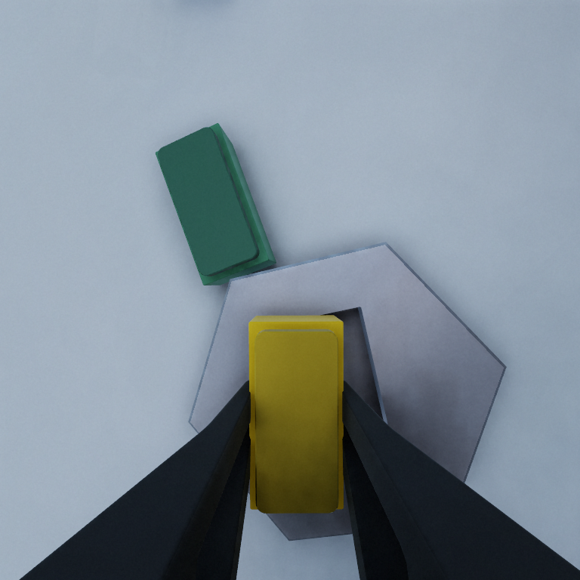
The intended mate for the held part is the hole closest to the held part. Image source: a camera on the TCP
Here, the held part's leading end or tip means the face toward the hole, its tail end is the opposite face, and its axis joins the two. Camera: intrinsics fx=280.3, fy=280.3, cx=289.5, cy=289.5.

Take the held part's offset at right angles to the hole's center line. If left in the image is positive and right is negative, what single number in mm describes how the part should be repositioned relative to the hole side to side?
-16.2 mm
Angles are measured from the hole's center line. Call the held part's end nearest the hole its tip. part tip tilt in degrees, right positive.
-7
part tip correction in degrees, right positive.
7
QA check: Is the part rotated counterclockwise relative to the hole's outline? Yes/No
No
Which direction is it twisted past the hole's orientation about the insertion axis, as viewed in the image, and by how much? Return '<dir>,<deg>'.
clockwise,13
